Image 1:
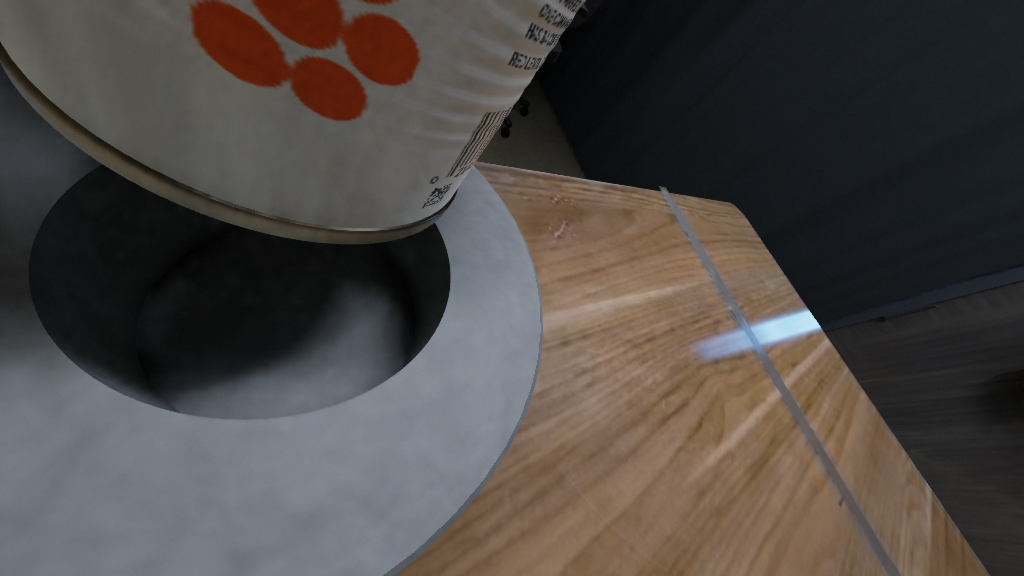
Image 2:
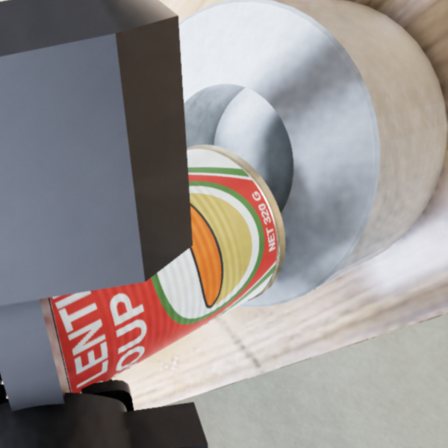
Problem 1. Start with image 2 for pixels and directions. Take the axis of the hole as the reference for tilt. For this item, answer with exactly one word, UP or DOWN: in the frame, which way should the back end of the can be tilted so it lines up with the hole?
UP
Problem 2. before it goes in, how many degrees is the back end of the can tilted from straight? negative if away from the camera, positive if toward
-7°
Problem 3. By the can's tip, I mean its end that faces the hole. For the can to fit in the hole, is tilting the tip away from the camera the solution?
Yes
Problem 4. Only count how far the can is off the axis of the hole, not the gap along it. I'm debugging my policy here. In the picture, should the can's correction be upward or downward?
Upward
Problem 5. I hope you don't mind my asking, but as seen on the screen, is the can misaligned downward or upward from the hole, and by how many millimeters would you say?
Downward, 23 mm
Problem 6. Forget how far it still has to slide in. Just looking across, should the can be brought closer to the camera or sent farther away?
farther away
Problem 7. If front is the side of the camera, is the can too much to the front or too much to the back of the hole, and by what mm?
Too much to the front, 4 mm.
